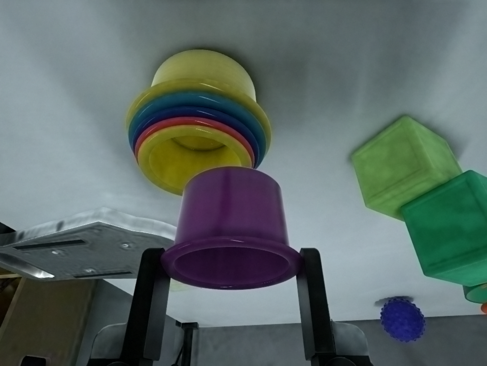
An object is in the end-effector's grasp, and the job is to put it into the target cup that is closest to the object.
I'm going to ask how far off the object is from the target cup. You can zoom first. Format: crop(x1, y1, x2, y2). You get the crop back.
crop(120, 0, 400, 280)
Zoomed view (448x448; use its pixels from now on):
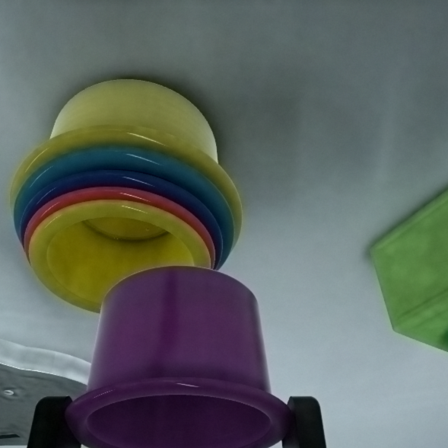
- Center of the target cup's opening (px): (121, 271)
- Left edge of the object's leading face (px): (105, 303)
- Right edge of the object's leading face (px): (253, 312)
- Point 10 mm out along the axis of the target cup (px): (118, 293)
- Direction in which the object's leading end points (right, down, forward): [-0.01, -0.82, 0.58]
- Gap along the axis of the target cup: 2.57 cm
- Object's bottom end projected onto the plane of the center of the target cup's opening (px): (181, 245)
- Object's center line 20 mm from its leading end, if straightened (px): (180, 366)
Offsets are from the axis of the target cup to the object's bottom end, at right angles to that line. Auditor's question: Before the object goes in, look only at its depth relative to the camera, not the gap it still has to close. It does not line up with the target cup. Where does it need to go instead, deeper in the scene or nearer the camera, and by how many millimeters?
Deeper in the scene, 16.3 mm
